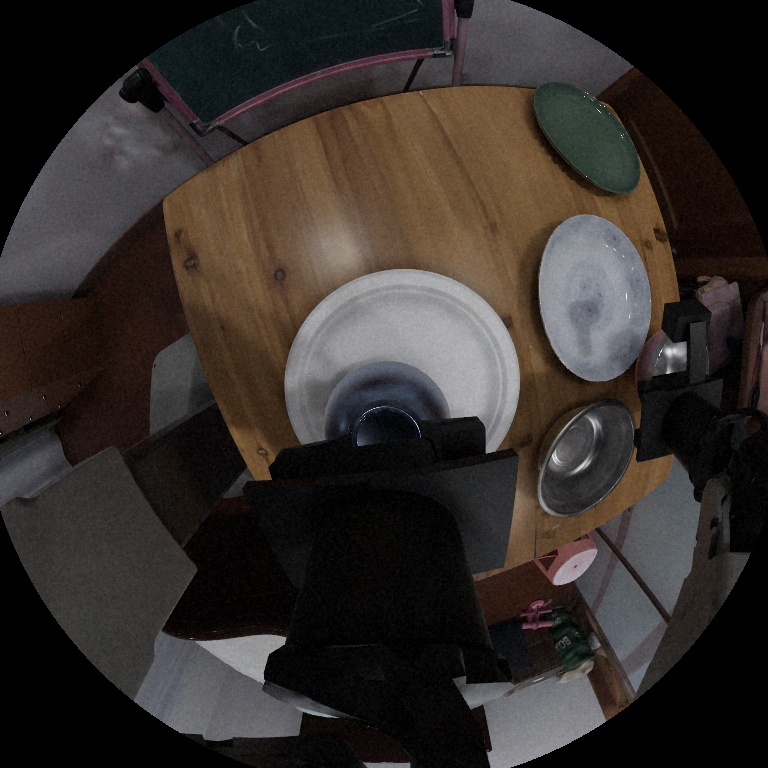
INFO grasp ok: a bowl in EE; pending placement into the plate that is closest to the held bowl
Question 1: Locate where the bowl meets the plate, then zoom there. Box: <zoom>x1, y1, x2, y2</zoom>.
<zoom>190, 240, 580, 630</zoom>
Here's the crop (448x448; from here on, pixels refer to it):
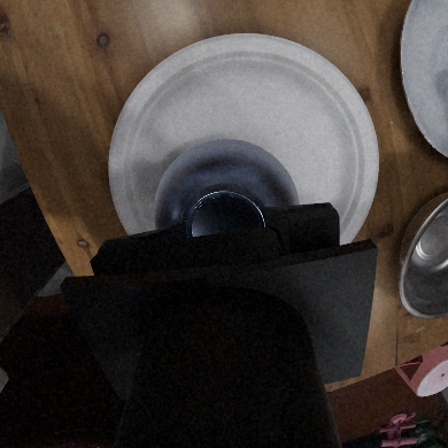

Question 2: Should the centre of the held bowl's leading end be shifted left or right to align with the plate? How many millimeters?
Right, 19.8 mm

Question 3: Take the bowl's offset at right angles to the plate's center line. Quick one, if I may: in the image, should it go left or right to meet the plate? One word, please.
right

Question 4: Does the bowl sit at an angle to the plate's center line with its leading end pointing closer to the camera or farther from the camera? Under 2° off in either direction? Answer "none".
Farther

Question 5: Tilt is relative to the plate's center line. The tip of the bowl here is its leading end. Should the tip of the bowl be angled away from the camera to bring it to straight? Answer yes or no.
no

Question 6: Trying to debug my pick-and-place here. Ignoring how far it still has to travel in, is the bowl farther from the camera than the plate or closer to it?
Farther

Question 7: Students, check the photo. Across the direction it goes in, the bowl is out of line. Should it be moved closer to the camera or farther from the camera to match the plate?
Closer

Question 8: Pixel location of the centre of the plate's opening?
(248, 179)

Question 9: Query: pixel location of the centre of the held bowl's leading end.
(226, 211)

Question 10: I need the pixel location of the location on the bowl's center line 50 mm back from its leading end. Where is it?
(225, 227)

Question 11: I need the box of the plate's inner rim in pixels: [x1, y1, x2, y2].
[124, 52, 364, 284]

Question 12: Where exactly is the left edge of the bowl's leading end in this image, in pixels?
(156, 219)

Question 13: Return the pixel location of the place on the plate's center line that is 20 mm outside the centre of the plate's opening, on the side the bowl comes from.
(250, 187)

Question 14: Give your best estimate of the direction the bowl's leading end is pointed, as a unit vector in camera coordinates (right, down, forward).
[0.03, -0.05, 1.00]

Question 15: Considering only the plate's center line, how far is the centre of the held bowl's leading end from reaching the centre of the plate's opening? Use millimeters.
Can't tell exactly at this size: roughly 0 to 27 mm. A closer look would settle it.

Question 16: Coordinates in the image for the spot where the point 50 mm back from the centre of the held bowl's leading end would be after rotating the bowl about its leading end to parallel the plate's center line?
(227, 241)

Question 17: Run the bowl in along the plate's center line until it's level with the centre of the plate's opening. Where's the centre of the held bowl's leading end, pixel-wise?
(226, 204)
